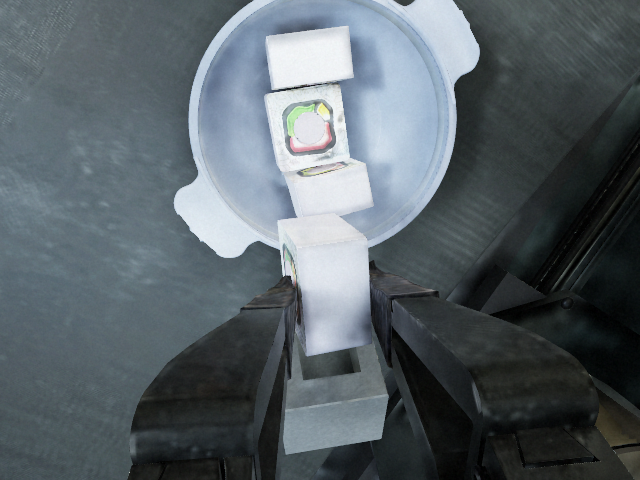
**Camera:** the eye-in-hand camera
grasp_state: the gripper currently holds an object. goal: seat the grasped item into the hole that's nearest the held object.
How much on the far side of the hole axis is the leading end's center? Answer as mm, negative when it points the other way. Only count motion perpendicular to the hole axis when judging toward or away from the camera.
-18.9

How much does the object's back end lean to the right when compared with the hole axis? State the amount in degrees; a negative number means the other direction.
-3

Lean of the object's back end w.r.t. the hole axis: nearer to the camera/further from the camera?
further

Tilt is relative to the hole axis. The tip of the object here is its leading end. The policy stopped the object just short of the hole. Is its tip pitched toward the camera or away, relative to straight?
Its tip is pitched toward the camera.

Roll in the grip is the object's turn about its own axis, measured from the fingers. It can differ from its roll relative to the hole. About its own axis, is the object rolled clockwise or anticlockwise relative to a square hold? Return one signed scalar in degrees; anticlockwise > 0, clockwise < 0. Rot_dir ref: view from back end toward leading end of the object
11

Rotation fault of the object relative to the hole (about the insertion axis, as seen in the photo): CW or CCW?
CCW

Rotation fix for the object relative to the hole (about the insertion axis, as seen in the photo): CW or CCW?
CW

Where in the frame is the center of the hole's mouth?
x=324, y=334

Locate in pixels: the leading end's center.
x=325, y=326

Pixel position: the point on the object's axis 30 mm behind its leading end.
x=319, y=247

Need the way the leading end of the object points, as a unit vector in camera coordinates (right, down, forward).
[0.07, 0.96, 0.28]

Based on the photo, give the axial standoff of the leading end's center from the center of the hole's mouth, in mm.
32.6 mm

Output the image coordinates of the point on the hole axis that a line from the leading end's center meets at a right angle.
x=323, y=286

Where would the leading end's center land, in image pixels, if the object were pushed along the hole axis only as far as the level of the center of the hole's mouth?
x=326, y=373

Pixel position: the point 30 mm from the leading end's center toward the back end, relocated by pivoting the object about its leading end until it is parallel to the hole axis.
x=323, y=269
